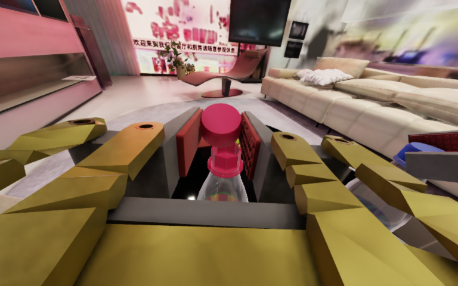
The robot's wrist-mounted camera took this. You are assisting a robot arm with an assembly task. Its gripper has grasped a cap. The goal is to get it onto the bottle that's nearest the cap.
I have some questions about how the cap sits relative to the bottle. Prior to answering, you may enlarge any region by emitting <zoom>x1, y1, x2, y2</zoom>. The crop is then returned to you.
<zoom>170, 90, 270, 190</zoom>
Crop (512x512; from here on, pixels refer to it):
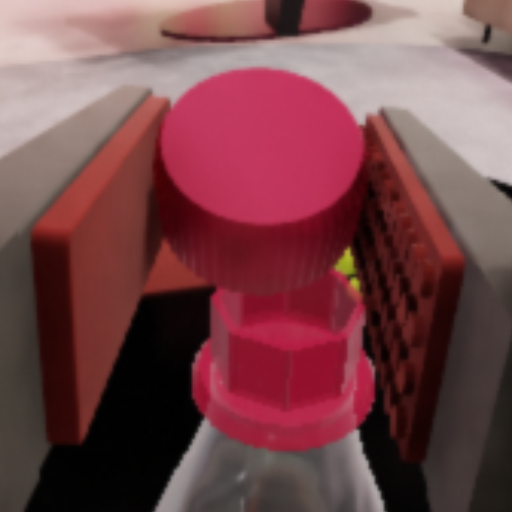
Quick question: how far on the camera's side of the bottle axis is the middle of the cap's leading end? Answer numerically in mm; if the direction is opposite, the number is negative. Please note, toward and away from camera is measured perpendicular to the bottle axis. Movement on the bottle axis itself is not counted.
-4.9
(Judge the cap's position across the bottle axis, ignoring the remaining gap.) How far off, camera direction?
4.9 mm too far from the camera.
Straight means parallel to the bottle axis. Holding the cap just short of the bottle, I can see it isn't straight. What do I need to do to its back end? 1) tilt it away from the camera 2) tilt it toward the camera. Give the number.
1
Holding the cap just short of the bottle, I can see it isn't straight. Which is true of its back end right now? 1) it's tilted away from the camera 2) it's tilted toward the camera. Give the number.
2
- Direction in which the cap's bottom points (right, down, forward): [-0.08, 0.50, 0.86]
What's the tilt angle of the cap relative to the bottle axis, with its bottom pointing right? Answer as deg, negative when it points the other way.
-1
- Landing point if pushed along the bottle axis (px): (256, 280)
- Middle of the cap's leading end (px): (259, 208)
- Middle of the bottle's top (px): (289, 299)
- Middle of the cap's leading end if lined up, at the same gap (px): (294, 226)
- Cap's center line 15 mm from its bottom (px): (262, 145)
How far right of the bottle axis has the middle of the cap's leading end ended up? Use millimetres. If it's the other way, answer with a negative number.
-5.5
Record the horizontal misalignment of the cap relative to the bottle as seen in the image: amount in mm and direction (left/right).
5.5 mm left
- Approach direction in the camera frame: [-0.07, 0.83, 0.56]
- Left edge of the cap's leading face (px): (160, 201)
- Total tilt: 26 degrees
